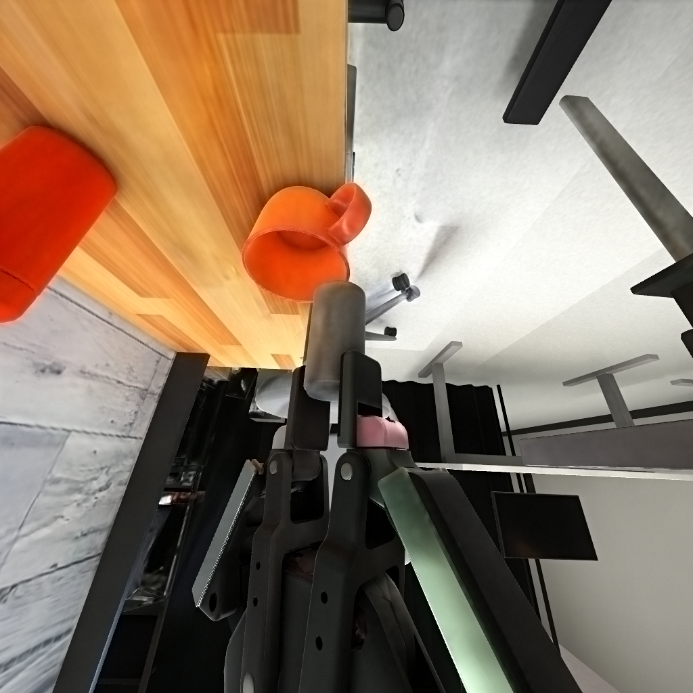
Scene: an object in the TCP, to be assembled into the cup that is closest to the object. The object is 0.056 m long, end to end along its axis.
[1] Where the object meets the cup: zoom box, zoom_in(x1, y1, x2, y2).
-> zoom_in(150, 140, 470, 460)
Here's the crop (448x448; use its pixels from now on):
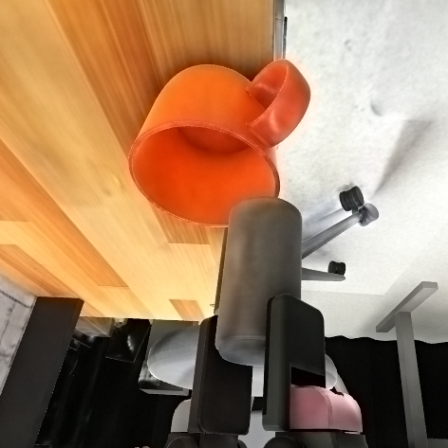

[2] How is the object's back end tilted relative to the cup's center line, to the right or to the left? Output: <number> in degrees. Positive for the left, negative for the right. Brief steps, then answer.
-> Leading end at (266, 218)
50 mm back along its center line: (257, 343)
If it were straight, that would be at (258, 343)
The difference has a component of 0.1 px to the left
At about 3.03 px/mm, that's 0.1 / 3.03 = 0.0 mm
Its back end leans asin(0.0 / 50) = 0° that way
So: 0
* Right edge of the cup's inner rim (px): (274, 195)
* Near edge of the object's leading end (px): (272, 195)
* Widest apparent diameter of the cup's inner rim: 144 px
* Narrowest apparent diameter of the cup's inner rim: 94 px
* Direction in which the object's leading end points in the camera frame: [0.04, -0.91, 0.42]

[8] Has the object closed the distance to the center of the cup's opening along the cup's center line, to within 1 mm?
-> No
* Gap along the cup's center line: 12.3 mm
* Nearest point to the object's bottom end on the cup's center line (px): (202, 210)
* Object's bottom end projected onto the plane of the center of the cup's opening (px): (267, 193)
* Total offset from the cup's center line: 24.5 mm
